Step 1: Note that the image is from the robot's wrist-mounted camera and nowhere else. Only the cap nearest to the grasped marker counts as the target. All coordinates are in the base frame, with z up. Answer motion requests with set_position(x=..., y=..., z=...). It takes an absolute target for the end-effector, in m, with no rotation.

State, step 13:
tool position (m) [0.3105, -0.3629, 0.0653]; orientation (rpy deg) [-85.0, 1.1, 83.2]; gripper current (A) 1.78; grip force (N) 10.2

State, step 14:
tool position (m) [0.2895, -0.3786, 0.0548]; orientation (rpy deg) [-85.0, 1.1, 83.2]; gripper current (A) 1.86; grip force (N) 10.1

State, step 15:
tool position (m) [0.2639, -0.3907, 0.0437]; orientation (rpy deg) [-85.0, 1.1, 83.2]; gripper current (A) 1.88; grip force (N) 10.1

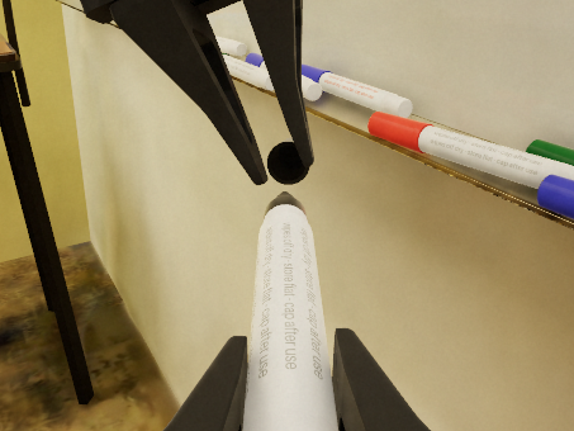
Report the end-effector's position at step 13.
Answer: [0.3105, -0.3629, 0.0653]
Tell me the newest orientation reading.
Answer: [-85.0, 1.1, 83.2]
